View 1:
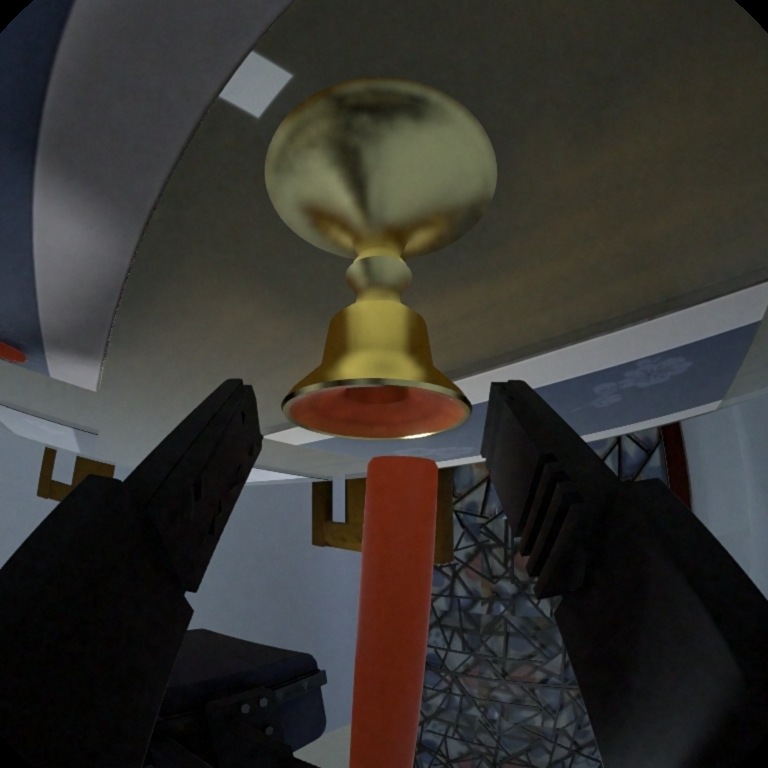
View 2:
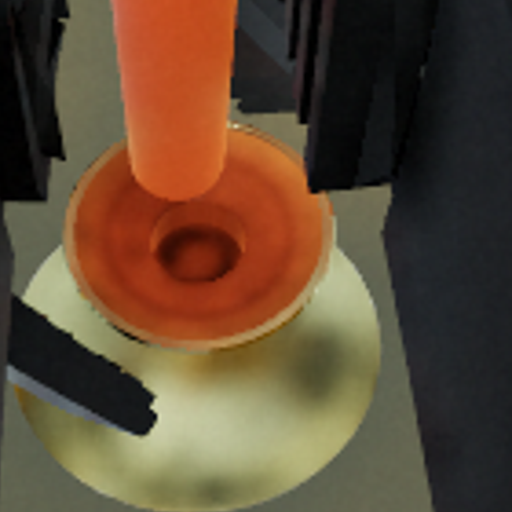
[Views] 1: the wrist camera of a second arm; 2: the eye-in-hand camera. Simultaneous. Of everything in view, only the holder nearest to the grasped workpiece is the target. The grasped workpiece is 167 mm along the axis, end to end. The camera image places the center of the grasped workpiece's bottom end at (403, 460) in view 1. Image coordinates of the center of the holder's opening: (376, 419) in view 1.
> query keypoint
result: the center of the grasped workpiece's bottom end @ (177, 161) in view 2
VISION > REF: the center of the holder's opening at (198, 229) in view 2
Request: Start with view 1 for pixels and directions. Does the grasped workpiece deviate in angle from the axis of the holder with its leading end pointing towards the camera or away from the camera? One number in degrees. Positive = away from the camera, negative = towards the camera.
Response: -2

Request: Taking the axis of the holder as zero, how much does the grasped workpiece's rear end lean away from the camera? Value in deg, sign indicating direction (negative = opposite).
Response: 2

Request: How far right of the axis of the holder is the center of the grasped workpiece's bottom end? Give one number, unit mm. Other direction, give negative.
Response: 4.6

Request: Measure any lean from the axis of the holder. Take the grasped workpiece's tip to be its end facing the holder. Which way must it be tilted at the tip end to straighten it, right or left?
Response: left

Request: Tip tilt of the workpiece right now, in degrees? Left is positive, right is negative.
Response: -3°

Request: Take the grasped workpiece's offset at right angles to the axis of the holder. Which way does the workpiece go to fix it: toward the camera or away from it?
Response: Away from the camera, 5.2 mm.

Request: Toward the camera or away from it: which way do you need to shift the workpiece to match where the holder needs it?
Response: Away

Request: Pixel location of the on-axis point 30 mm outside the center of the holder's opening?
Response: (374, 584)

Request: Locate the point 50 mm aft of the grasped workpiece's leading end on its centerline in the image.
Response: (384, 732)

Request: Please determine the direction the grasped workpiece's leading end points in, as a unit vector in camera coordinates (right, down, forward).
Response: [0.06, -0.94, 0.34]

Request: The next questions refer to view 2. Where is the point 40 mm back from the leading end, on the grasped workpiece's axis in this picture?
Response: (174, 20)

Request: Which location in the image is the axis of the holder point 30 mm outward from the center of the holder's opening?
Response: (200, 136)

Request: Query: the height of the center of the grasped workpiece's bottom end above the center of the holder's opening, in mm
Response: 8.7 mm

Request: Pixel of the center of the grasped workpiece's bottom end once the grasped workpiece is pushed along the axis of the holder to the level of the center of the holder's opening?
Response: (178, 186)

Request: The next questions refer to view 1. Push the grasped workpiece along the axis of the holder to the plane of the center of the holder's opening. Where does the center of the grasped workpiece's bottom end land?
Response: (402, 410)
